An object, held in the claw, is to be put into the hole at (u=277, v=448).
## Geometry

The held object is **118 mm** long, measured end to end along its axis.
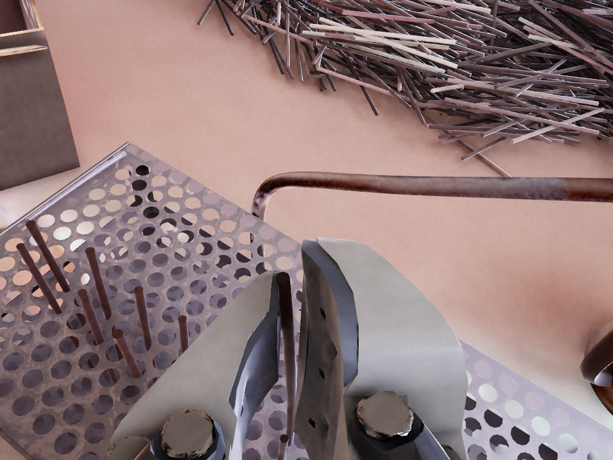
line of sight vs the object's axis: 16 deg

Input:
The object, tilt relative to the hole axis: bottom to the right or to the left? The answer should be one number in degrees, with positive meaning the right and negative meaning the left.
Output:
5
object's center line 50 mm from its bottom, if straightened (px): (301, 394)
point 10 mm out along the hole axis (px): (279, 440)

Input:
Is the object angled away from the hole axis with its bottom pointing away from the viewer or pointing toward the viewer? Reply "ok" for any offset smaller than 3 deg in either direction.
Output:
ok
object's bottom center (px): (289, 442)
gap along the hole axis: 1.1 mm
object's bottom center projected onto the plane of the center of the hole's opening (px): (289, 443)
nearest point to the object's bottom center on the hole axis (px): (277, 447)
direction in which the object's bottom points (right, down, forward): [-0.01, 0.61, 0.79]
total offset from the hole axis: 5.0 mm
